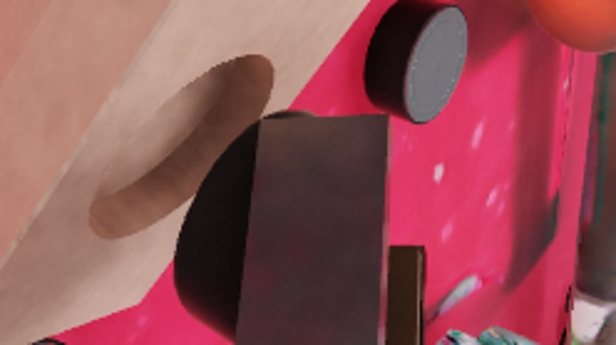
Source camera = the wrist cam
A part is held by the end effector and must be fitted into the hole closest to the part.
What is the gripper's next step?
Swing the part's back end 14° to the left and 12° away from the viewer, pivoting on its leading end. Then guide it straight in.

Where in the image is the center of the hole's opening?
(185, 150)

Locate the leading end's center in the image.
(247, 213)

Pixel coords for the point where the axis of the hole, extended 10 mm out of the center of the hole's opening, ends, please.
(230, 195)

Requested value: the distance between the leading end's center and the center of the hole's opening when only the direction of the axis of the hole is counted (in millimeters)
13.8 mm

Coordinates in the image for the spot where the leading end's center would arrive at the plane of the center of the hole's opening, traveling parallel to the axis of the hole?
(185, 150)

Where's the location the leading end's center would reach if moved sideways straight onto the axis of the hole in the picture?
(247, 213)

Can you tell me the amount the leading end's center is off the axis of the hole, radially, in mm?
0.2 mm
